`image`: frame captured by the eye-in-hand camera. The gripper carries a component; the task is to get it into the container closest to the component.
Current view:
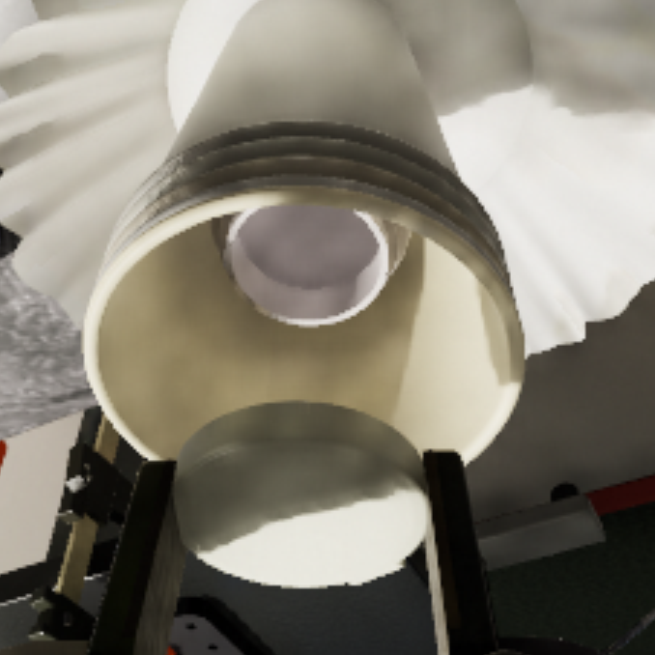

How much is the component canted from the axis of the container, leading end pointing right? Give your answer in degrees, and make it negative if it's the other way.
-1
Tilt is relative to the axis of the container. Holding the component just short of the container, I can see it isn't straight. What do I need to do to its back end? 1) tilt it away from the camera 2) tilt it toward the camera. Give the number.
2
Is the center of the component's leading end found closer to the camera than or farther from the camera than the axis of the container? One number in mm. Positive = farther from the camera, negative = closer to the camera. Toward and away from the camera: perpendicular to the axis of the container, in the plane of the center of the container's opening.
0
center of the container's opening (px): (300, 374)
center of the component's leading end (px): (299, 482)
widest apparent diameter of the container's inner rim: 412 px
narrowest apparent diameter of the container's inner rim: 294 px
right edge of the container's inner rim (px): (506, 382)
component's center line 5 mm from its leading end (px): (299, 507)
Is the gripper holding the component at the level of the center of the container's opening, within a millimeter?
no
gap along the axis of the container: 26 mm
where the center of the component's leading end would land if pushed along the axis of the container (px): (302, 373)
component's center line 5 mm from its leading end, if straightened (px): (298, 506)
